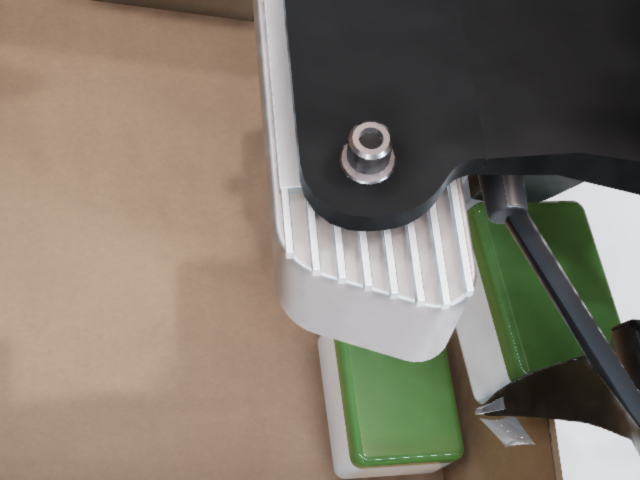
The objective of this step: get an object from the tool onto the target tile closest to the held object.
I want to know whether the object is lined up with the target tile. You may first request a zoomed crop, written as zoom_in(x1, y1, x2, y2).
zoom_in(270, 110, 640, 480)
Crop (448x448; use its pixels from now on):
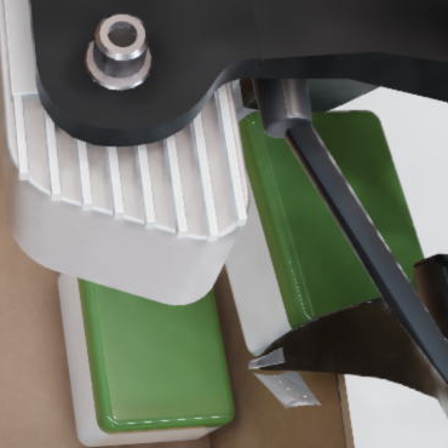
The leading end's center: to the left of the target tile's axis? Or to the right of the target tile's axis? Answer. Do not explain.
right
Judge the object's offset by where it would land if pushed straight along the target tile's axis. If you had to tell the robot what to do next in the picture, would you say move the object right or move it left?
I'd say move it left.
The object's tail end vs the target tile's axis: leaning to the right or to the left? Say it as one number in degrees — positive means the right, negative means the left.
7
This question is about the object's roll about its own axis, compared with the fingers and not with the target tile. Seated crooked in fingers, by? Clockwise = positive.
-7°
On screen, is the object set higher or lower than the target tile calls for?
higher
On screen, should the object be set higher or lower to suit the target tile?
lower
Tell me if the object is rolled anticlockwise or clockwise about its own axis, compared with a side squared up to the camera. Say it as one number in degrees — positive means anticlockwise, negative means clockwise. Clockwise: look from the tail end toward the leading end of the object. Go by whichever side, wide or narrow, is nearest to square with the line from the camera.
-21
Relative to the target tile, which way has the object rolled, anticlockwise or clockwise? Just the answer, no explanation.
anticlockwise
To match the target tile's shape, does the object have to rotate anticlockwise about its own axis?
no
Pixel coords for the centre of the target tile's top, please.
(159, 331)
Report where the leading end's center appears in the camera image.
(283, 249)
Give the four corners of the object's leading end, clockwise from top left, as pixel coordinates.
(191, 154), (318, 150), (376, 344), (245, 360)
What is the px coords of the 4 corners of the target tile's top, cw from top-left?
(82, 244), (207, 242), (238, 420), (106, 428)
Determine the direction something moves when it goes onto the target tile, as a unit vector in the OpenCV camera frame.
[-0.30, 0.40, 0.87]
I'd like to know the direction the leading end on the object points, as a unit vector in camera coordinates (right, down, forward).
[-0.40, 0.40, 0.83]
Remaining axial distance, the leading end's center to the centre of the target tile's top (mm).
45 mm
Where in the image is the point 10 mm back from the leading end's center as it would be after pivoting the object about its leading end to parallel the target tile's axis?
(307, 232)
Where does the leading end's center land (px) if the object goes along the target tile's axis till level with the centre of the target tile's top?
(197, 314)
